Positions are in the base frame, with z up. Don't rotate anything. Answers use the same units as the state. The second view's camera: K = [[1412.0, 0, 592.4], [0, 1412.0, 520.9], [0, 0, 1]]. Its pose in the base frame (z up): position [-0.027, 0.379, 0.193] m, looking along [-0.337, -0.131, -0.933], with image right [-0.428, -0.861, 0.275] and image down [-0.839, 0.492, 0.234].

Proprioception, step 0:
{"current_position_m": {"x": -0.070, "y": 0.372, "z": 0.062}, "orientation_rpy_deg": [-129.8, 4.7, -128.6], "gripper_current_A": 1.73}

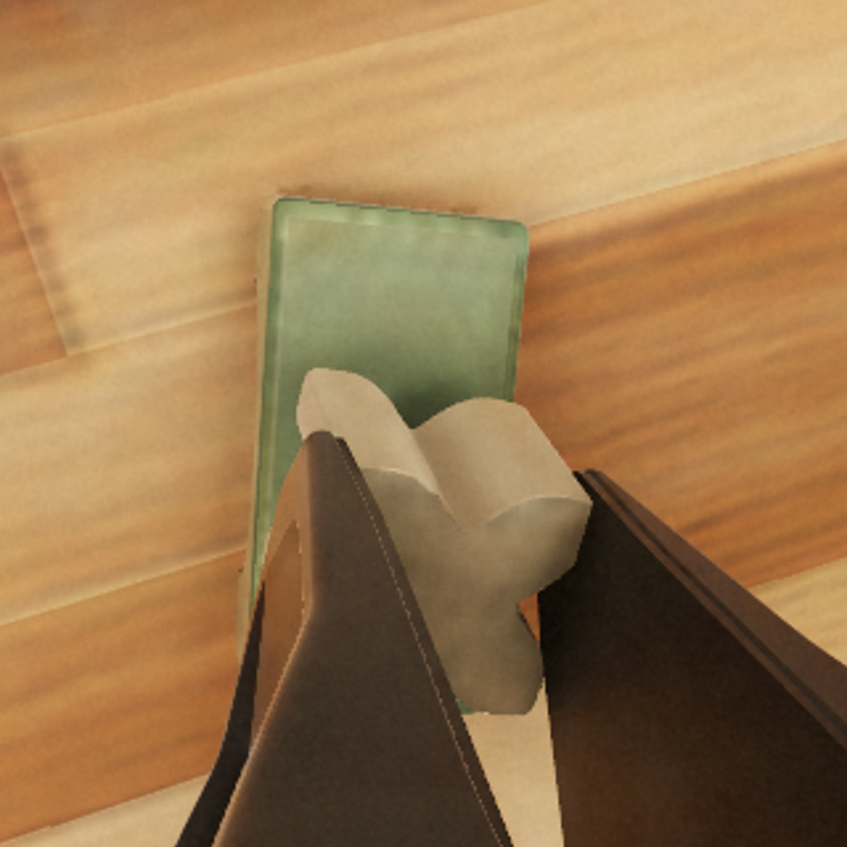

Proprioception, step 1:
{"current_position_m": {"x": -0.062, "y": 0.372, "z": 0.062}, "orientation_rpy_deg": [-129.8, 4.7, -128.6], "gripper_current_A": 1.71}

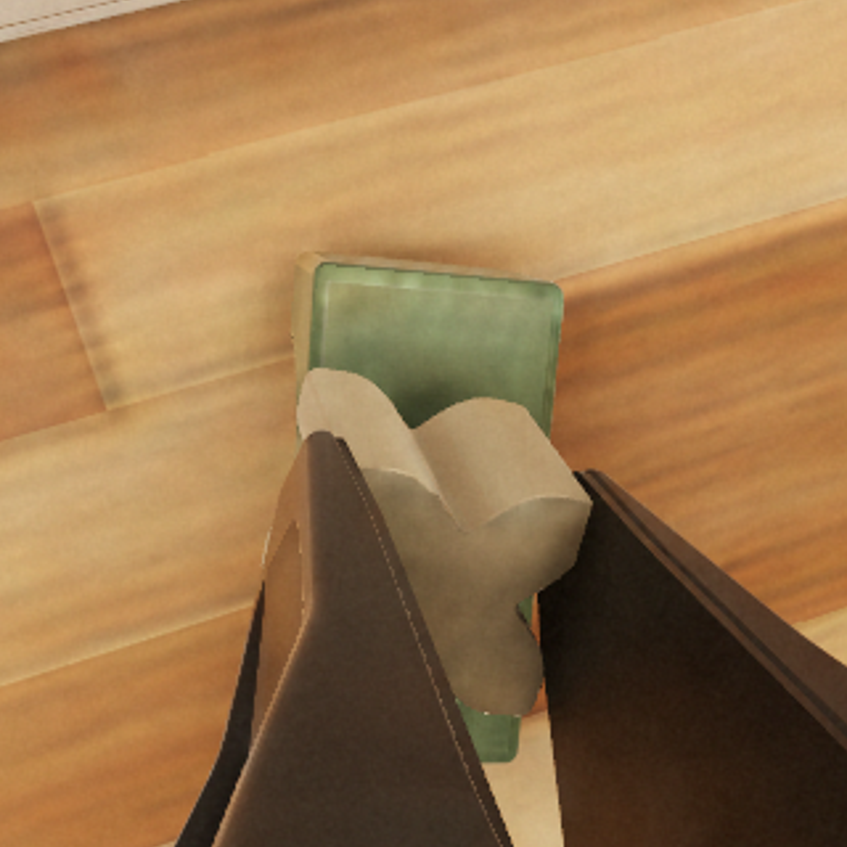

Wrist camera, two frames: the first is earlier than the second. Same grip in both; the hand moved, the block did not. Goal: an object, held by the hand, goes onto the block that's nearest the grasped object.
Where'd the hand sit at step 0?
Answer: {"x": -0.070, "y": 0.372, "z": 0.062}
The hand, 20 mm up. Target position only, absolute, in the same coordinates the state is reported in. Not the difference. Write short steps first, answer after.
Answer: Now at {"x": -0.062, "y": 0.372, "z": 0.062}
Move by {"x": 0.000, "y": 0.000, "z": 0.020}
x: -0.062 + 0.000 = -0.062
y: 0.372 + 0.000 = 0.372
z: 0.062 + 0.020 = 0.082
=> {"x": -0.062, "y": 0.372, "z": 0.082}
